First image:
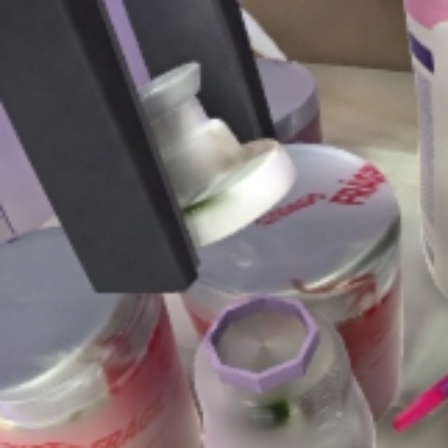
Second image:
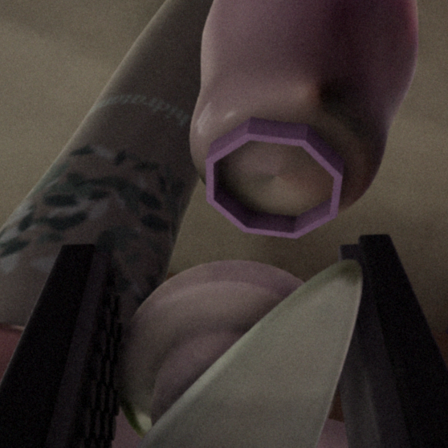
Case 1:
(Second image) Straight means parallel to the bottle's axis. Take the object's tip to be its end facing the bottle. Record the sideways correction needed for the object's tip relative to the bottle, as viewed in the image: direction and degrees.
Right, 4°
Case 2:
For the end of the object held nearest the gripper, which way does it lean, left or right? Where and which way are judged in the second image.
right
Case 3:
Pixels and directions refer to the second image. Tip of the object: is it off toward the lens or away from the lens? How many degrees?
Away from the lens, 24°
